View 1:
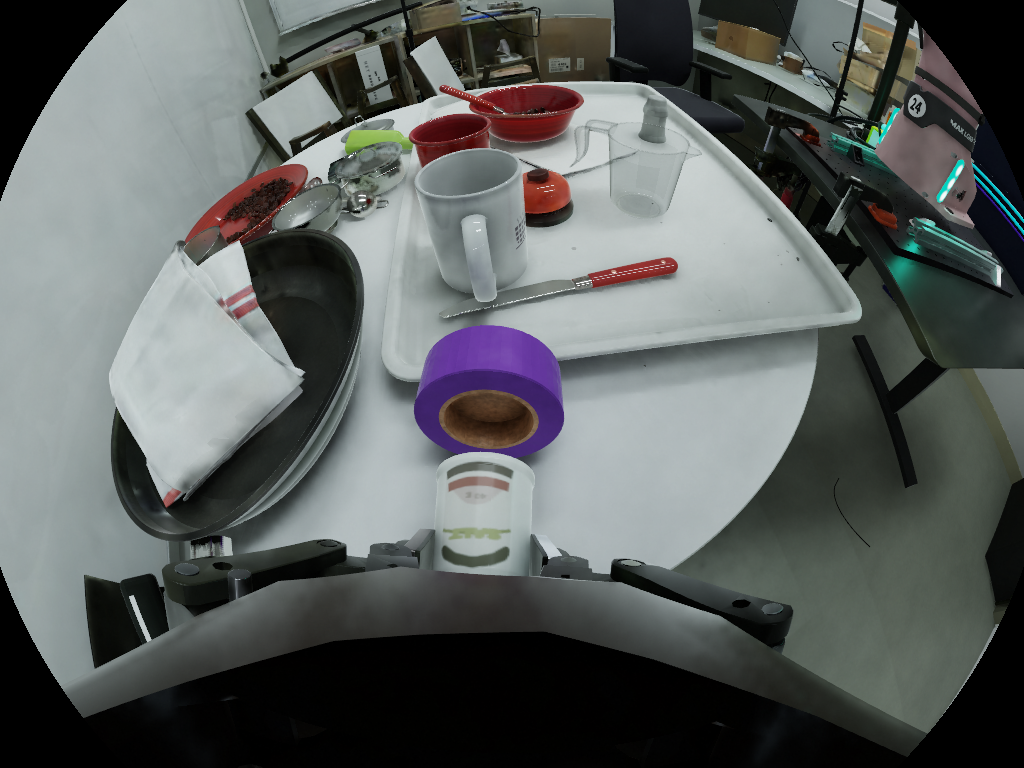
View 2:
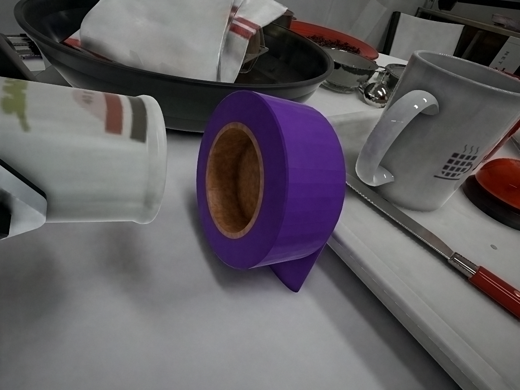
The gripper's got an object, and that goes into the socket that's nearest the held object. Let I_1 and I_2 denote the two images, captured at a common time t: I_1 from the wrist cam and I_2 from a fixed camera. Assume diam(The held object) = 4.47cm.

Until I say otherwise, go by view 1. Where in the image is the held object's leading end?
(485, 476)
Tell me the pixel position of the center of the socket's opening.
(488, 422)
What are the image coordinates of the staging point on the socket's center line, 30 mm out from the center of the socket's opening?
(485, 471)
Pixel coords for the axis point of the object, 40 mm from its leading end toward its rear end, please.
(481, 561)
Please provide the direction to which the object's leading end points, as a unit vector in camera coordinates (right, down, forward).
[0.01, -0.73, 0.68]
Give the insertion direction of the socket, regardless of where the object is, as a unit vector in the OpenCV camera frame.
[0.02, -0.74, 0.67]
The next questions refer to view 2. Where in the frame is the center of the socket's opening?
(229, 180)
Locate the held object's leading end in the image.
(148, 161)
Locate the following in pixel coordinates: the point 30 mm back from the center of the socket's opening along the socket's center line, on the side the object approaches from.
(164, 179)
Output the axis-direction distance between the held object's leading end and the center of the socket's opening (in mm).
38.0 mm
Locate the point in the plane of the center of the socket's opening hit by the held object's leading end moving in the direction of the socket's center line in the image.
(238, 166)
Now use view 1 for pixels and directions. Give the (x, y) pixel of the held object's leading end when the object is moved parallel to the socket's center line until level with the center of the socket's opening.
(490, 411)
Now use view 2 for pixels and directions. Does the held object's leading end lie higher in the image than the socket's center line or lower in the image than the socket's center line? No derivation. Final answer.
higher
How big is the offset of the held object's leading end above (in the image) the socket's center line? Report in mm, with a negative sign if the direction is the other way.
6.7
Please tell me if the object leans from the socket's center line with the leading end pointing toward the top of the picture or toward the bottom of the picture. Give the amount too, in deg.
down, 0.4°
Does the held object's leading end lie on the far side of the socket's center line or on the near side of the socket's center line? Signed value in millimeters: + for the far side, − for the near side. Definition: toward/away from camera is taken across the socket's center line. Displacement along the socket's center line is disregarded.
-7.6
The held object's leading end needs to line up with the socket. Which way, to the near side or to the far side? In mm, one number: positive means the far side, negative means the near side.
7.6
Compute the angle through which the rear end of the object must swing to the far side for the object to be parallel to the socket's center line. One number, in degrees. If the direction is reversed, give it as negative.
1.0
